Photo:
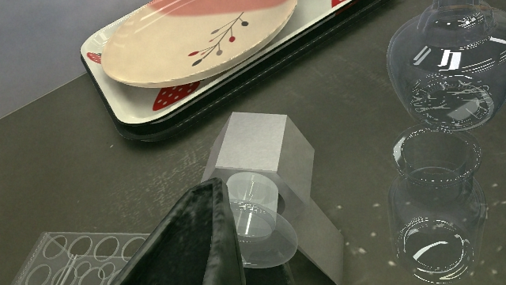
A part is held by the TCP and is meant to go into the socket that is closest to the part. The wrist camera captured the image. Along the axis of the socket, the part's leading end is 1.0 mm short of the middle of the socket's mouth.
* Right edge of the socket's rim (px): [284, 209]
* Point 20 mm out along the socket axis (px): [240, 246]
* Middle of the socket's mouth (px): [250, 201]
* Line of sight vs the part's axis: 54°
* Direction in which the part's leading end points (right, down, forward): [0.19, -0.71, 0.68]
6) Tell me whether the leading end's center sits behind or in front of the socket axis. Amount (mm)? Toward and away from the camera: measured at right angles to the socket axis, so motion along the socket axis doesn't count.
In front, 10.1 mm
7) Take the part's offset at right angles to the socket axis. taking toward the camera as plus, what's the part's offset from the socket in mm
+10.1 mm
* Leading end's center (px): [252, 189]
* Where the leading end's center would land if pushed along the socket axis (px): [252, 186]
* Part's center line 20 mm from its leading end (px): [241, 235]
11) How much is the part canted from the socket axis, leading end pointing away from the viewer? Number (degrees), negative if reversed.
1
